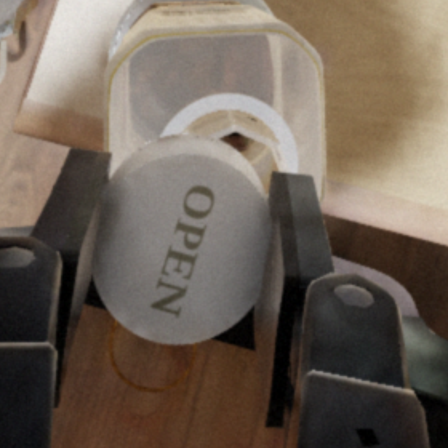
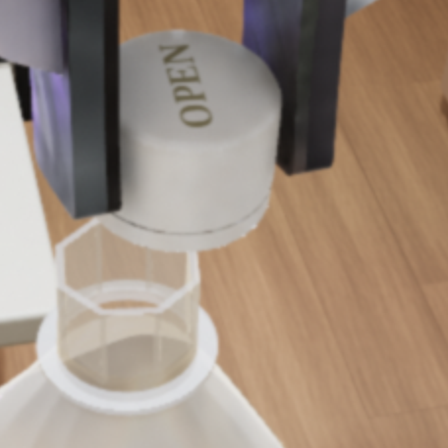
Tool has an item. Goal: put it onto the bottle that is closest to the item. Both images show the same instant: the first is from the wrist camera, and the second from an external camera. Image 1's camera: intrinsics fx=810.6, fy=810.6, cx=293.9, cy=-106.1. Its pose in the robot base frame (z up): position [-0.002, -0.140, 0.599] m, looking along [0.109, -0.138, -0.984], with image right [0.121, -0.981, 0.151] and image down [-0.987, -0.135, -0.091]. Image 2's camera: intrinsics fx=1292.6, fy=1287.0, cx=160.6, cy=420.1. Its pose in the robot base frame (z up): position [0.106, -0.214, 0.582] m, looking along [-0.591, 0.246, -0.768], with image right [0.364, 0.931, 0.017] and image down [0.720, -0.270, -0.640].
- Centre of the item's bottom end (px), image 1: (183, 219)
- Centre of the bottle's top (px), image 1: (232, 190)
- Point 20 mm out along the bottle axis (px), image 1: (241, 220)
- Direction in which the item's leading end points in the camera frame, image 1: [-0.13, 0.15, 0.98]
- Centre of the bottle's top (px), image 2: (127, 263)
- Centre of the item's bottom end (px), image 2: (176, 186)
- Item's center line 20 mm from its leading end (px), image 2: (185, 89)
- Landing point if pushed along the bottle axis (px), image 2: (174, 238)
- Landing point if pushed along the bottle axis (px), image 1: (182, 201)
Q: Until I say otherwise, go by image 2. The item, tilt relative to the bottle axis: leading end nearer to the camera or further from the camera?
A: Further
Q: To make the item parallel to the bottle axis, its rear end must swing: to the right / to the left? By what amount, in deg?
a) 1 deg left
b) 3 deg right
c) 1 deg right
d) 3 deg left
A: d
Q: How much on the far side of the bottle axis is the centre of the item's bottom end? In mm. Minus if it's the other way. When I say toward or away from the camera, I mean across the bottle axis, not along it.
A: 6.4
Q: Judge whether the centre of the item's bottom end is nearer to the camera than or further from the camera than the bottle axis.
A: Further
